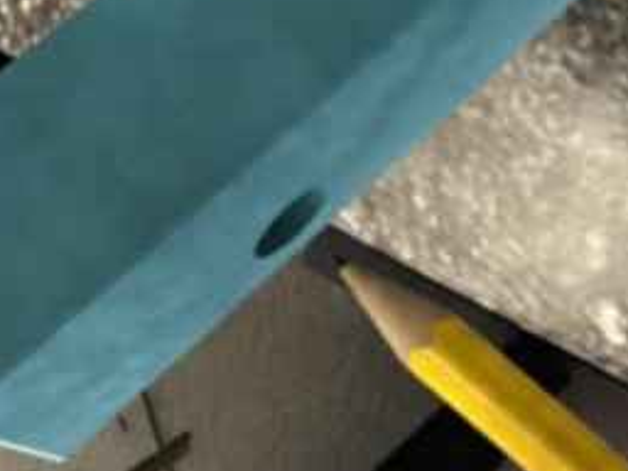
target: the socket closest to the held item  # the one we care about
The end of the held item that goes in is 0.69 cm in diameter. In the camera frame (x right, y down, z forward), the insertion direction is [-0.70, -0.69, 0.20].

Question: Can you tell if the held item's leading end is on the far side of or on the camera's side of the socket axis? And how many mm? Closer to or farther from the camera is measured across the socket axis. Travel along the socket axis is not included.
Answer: 3 mm to the far side

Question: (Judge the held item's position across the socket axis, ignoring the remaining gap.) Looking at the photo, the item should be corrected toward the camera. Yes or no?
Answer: Yes

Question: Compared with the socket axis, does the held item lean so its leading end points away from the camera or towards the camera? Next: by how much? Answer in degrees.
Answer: 7.2° towards

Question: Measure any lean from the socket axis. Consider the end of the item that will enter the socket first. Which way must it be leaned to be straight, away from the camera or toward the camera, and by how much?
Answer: Away from the camera, 7.2°

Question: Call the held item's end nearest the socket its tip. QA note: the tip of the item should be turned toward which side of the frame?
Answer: Right

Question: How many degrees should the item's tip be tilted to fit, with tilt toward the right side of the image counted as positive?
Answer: 4.5°
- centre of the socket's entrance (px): [293, 221]
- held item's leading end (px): [329, 253]
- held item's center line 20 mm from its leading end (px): [470, 374]
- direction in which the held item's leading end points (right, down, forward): [-0.76, -0.65, 0.08]
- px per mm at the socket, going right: 9.4
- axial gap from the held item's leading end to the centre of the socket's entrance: 5 mm
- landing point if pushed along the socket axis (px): [300, 223]
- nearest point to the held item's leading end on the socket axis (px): [323, 251]
